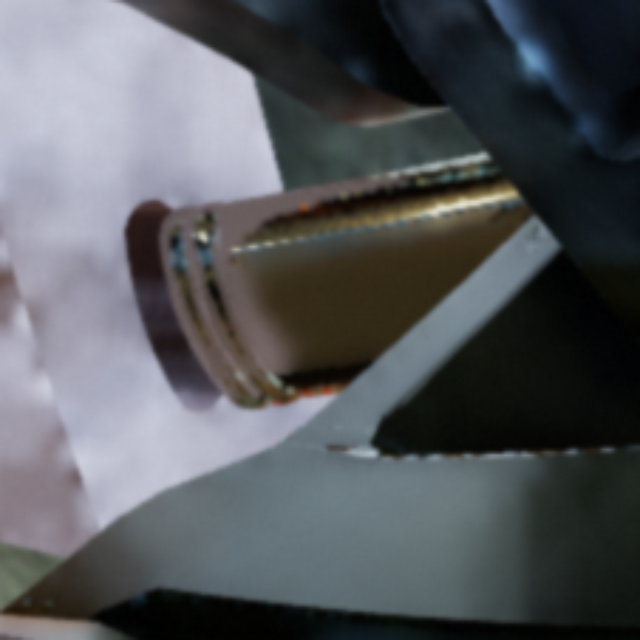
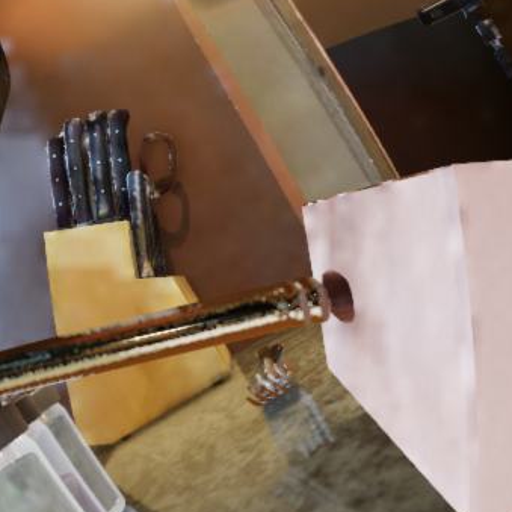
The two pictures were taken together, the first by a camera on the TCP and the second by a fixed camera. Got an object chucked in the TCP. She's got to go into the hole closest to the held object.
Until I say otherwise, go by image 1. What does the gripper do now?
Swing the object's tail end 7° toward the bottom of the picture and 3° further from the camera, pivoting on its leading end. Then slide it straight in.
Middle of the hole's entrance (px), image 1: (177, 307)
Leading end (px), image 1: (200, 312)
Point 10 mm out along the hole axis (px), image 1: (253, 309)
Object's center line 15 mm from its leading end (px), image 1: (315, 293)
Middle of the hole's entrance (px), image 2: (336, 295)
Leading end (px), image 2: (318, 297)
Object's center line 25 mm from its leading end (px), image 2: (186, 327)
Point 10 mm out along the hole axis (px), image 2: (284, 306)
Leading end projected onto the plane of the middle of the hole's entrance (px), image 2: (335, 293)
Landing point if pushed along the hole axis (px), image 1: (175, 311)
